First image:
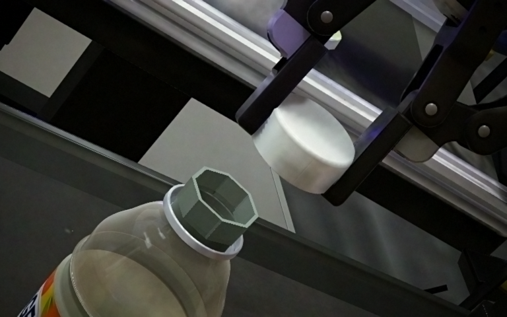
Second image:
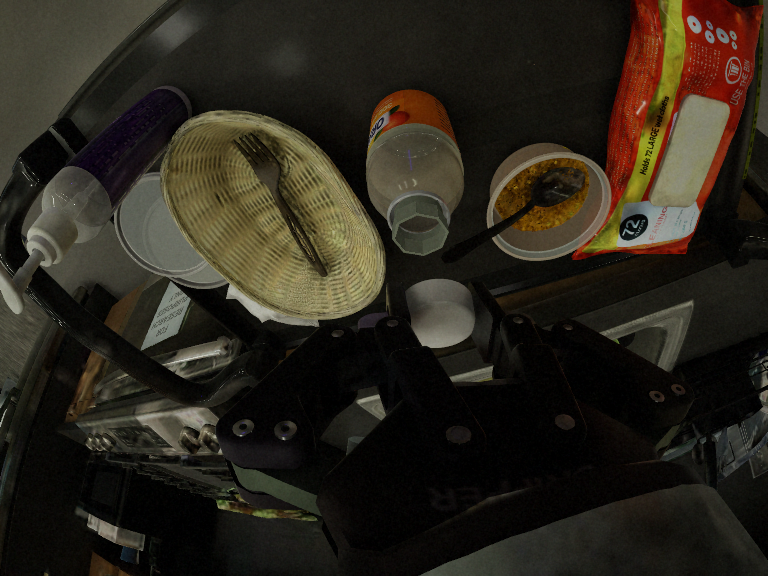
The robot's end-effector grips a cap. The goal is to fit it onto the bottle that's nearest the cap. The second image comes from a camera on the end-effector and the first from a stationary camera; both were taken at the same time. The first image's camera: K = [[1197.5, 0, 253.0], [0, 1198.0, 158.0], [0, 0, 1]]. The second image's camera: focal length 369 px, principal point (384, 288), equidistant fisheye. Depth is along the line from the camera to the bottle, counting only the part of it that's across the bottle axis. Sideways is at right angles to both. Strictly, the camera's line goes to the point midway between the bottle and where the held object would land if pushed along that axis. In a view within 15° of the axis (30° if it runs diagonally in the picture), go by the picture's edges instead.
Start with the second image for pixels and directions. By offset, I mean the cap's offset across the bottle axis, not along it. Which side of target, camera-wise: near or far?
Far.
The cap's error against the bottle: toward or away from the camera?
Away
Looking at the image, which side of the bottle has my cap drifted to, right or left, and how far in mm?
Right, 3.8 mm
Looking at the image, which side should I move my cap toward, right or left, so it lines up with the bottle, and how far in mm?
Left, 3.8 mm
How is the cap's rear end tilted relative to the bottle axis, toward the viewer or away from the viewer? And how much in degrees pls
1° toward
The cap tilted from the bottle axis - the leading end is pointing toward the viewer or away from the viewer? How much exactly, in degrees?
1° away
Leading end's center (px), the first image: (291, 155)
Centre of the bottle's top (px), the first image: (226, 196)
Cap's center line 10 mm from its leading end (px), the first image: (309, 135)
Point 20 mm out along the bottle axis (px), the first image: (259, 160)
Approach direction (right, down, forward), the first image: [-0.59, 0.65, 0.48]
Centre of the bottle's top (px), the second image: (420, 235)
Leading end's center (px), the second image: (436, 303)
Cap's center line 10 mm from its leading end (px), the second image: (437, 321)
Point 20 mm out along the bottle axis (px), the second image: (423, 264)
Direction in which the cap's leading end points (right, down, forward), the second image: [0.02, -0.74, 0.67]
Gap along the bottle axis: 35.0 mm
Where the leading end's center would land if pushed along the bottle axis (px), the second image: (429, 251)
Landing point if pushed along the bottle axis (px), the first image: (231, 221)
